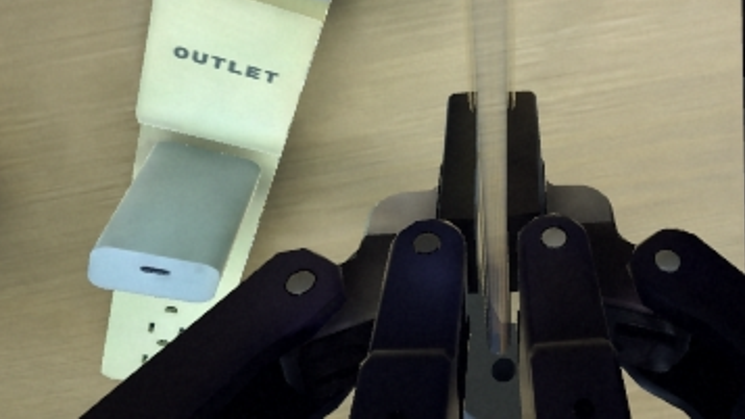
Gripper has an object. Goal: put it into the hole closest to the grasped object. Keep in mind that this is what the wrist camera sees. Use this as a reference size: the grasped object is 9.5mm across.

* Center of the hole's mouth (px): x=503, y=369
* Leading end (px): x=499, y=343
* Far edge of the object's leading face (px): x=499, y=330
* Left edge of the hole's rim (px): x=491, y=370
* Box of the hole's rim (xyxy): [491, 358, 516, 382]
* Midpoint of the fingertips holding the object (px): x=492, y=126
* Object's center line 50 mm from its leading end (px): x=498, y=300
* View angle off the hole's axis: 28 degrees
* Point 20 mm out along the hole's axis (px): x=503, y=345
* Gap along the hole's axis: 28 mm
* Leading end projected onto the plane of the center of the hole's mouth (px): x=500, y=378
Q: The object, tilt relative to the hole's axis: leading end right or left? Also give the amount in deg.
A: 0 degrees
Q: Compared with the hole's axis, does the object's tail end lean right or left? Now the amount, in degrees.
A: 0 degrees
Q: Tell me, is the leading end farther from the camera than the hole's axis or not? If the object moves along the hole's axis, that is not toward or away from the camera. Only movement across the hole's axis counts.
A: No
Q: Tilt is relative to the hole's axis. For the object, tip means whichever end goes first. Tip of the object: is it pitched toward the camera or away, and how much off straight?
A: Away, 14°
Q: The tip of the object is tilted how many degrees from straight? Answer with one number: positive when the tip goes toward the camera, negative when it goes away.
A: -14°
